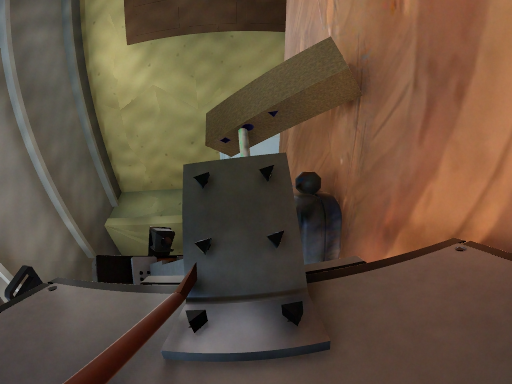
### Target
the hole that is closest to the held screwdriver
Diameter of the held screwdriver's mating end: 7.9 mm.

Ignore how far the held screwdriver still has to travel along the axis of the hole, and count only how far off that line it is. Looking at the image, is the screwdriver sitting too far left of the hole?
Yes
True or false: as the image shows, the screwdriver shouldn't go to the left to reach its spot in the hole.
True
